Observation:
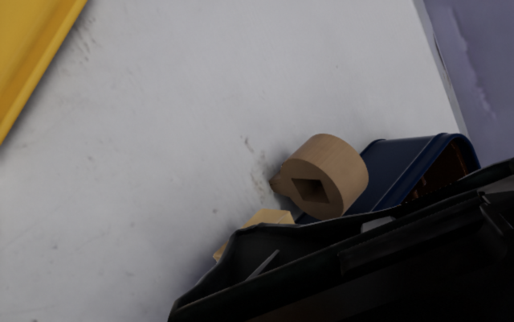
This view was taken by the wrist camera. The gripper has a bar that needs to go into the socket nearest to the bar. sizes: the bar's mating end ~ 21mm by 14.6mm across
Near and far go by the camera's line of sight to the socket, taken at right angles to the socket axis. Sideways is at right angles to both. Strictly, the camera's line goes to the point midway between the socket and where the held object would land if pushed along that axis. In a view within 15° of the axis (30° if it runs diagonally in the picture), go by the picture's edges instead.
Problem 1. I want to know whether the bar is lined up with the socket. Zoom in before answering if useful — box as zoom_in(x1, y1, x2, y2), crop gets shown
zoom_in(250, 140, 380, 270)
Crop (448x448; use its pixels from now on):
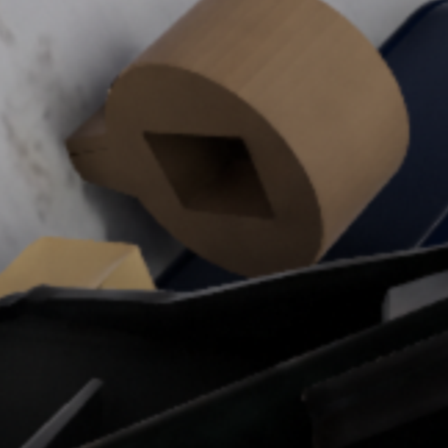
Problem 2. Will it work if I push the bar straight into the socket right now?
Not yet. Shift the bar 9.9 mm away from the camera. Then guide it straight in.
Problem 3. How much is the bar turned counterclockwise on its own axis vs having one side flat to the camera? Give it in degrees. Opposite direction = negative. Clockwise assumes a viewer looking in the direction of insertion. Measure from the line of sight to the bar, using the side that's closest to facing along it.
-33.0
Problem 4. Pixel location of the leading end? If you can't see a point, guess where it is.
(111, 279)
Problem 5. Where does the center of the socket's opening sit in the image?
(209, 175)
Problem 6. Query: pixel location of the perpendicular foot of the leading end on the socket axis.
(86, 300)
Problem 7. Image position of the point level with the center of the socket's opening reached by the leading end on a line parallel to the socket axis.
(236, 150)
